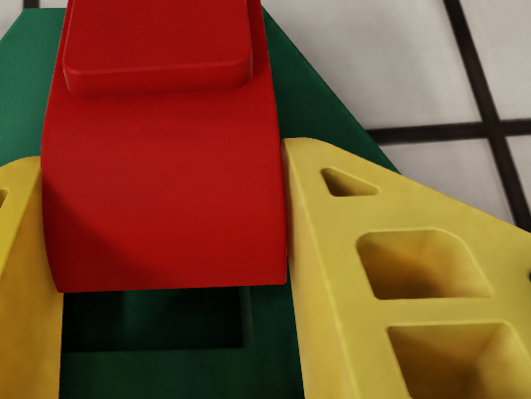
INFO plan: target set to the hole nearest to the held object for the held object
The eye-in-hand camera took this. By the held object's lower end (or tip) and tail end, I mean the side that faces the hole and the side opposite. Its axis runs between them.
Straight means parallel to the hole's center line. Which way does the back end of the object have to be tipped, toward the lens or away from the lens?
Toward the lens
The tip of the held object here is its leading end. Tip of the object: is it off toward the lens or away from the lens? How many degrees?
Toward the lens, 20°
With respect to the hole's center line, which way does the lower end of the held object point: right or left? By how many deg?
7° right
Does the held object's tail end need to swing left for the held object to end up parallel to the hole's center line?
No
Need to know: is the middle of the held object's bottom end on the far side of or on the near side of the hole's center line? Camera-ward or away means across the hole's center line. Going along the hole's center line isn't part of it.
Far side
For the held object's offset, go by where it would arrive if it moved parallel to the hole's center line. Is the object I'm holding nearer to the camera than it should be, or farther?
It's farther than it should be.
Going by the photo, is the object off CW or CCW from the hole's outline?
It's off 2° CW.
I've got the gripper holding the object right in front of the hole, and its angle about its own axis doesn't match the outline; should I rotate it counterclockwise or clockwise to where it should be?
Rotate it 2° counterclockwise.
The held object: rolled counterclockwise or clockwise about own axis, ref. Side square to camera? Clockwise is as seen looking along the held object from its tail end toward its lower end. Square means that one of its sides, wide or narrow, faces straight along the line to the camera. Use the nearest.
Clockwise
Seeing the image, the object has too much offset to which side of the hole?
The right
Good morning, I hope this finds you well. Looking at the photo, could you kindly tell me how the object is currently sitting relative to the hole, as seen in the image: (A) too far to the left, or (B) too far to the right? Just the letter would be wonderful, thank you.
B
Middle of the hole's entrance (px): [147, 201]
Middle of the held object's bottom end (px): [171, 159]
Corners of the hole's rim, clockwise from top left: [58, 80], [230, 76], [254, 347], [45, 353]
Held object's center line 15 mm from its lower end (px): [162, 90]
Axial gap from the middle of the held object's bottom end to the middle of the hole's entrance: 11.3 mm
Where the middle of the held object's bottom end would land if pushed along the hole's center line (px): [169, 184]
